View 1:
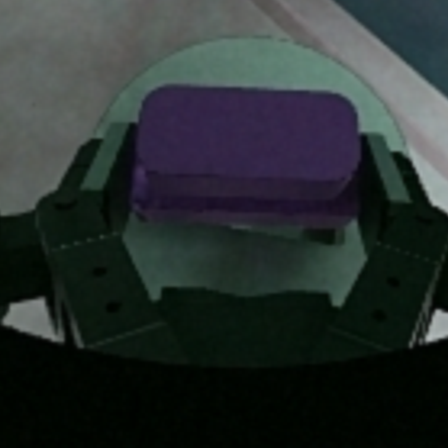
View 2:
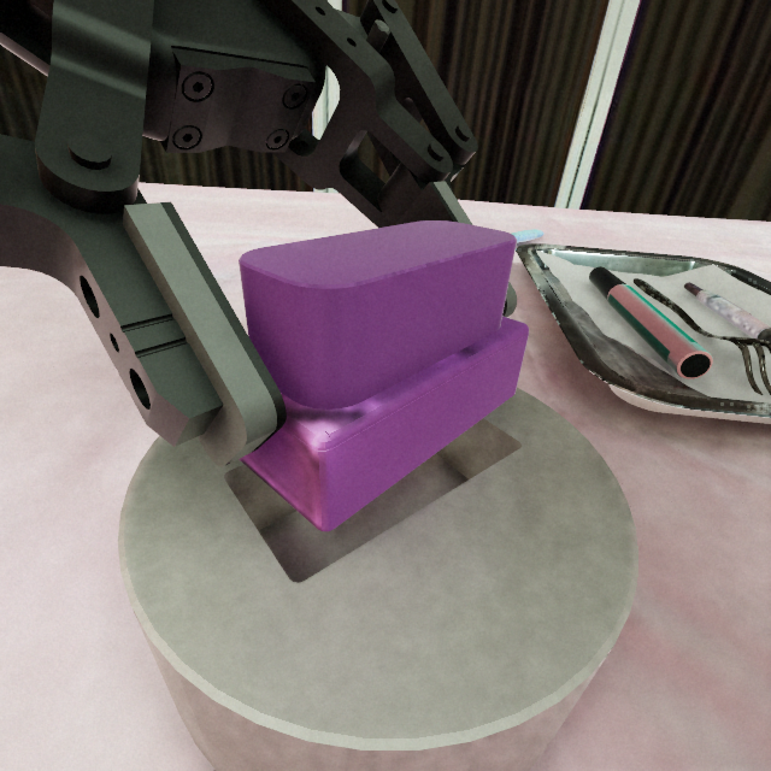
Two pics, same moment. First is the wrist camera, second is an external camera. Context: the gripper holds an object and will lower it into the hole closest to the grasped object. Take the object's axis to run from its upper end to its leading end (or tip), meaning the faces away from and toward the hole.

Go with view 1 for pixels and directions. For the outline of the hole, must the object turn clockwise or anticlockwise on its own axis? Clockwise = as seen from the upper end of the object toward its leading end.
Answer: Clockwise

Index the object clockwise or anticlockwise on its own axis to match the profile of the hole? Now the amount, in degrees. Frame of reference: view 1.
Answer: 8.3° clockwise

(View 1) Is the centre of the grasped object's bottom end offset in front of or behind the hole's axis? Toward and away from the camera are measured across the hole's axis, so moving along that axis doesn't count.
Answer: In front

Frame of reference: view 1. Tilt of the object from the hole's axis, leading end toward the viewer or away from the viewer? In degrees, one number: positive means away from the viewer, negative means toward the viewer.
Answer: 1.8

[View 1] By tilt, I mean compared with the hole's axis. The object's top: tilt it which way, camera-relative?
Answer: Away from the camera.

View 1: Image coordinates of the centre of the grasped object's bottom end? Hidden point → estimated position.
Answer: x=245, y=174

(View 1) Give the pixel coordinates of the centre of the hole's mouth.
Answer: x=251, y=179

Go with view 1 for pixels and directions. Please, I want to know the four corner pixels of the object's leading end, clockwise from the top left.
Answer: x=148, y=121, x=345, y=130, x=349, y=229, x=136, y=221

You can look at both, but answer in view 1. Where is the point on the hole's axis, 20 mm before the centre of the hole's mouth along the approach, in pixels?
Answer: x=254, y=158

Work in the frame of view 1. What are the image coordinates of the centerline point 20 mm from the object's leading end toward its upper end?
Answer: x=247, y=153

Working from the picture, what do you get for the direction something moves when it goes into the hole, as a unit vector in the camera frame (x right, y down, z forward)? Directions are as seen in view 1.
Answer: [-0.07, 0.46, 0.89]

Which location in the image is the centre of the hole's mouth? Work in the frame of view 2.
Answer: x=384, y=458

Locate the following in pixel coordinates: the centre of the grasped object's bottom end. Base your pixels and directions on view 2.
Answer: x=387, y=416

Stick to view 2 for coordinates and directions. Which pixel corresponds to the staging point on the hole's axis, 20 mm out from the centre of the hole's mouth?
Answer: x=389, y=386

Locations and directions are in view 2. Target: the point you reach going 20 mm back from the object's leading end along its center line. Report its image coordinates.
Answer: x=391, y=335

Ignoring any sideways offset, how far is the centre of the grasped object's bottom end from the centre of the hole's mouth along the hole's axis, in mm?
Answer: 10 mm

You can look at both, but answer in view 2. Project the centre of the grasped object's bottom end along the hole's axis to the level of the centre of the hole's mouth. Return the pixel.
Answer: x=384, y=451

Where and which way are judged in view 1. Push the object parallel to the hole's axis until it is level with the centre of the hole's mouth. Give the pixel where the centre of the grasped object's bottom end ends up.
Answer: x=244, y=183

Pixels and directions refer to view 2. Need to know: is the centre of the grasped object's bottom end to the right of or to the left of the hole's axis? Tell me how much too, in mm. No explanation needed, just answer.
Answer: 0 mm
